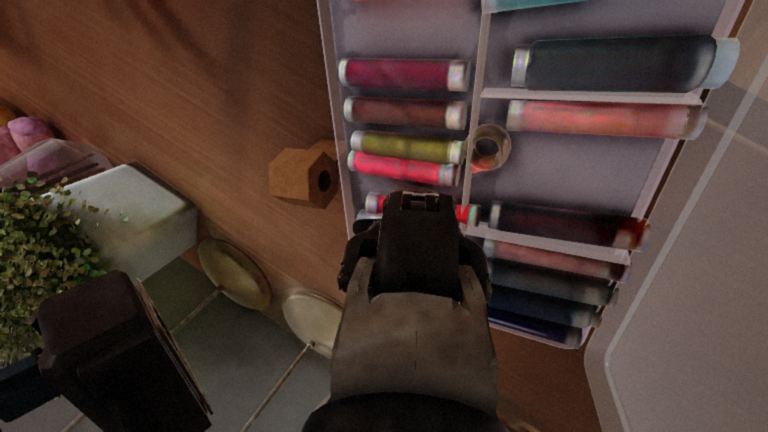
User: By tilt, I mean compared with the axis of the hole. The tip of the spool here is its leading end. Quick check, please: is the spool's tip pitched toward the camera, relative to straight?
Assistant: Yes

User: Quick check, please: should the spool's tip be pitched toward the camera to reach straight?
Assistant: No

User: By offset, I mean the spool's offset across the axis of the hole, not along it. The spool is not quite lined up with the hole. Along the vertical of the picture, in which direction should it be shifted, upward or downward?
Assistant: Upward
